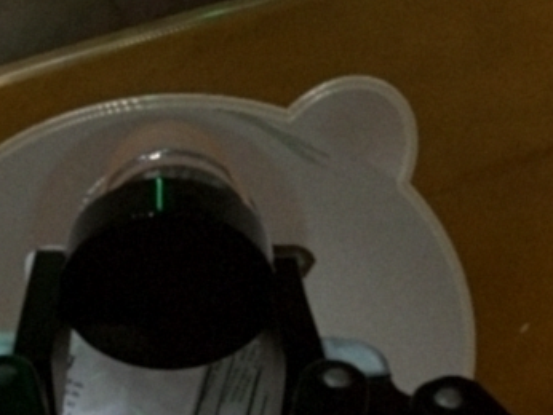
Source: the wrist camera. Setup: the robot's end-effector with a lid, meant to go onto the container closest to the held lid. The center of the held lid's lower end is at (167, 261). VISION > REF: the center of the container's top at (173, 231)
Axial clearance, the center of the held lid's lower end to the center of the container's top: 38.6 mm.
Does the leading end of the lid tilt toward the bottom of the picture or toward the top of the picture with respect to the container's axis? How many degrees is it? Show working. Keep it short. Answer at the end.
Leading end at (167, 261)
10 mm back along its center line: (168, 292)
If it were straight, that would be at (168, 274)
The difference has a component of 19.9 px toward the bottom of the picture
At about 4.66 px/mm, that's 19.9 / 4.66 = 4.3 mm
Its back end leans asin(4.3 / 10) = 25° that way, so its leading end points toward the top of the picture
Final answer: 25° up
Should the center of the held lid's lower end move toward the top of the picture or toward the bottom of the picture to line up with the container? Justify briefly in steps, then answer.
Leading end at (167, 261), container at (173, 231)
Gap along the axis ≈ 38.6 mm
Pushed straight on, it lands at (165, 221)
Its miss has a component of 9.7 px toward the top of the picture
Scale that way ≈ 3.72 px/mm
Offset = 9.7 / 3.72 = 2.6 mm
Final answer: down
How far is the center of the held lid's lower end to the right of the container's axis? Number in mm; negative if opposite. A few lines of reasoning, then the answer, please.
Leading end at (167, 261), container at (173, 231)
Gap along the axis ≈ 38.6 mm
Pushed straight on, it lands at (165, 221)
Its miss has a component of 7.6 px left
Scale that way ≈ 3.83 px/mm
Offset = 7.6 / 3.83 = 2.0 mm
Final answer: -2.0
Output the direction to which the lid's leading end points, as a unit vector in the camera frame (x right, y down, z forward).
[-0.07, -0.53, 0.85]
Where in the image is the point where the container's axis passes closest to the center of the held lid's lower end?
(177, 272)
